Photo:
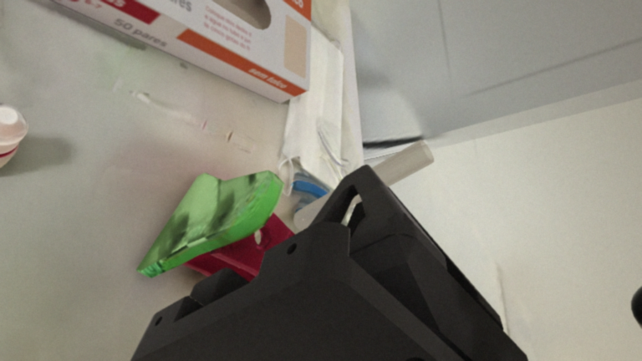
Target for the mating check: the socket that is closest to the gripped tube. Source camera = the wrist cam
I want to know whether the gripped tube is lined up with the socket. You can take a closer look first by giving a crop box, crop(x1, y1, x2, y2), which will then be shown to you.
crop(210, 150, 350, 290)
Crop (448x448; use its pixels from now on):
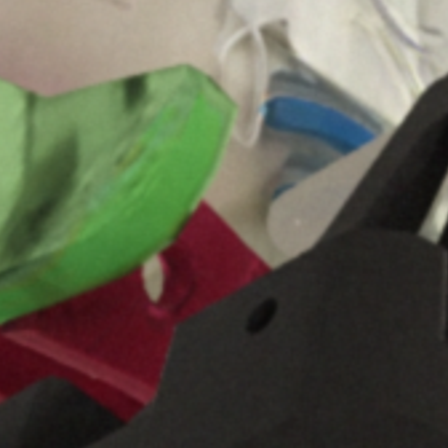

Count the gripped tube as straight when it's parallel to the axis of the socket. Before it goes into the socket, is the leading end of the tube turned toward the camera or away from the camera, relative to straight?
toward

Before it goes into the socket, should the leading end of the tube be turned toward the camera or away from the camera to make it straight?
away

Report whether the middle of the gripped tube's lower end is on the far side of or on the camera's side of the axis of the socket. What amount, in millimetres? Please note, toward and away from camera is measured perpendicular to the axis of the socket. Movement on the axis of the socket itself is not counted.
Camera's side, 9.5 mm

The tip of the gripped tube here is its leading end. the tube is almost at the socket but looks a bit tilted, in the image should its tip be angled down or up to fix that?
its tip should be angled up.

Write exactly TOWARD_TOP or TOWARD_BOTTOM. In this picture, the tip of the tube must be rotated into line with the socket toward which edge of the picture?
TOWARD_TOP
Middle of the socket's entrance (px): (170, 272)
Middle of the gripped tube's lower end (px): (276, 235)
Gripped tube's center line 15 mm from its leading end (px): (346, 197)
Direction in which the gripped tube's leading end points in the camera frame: [-0.75, 0.46, 0.48]
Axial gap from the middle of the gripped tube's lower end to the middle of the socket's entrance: 37.0 mm
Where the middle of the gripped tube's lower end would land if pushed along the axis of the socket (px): (128, 259)
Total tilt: 18°
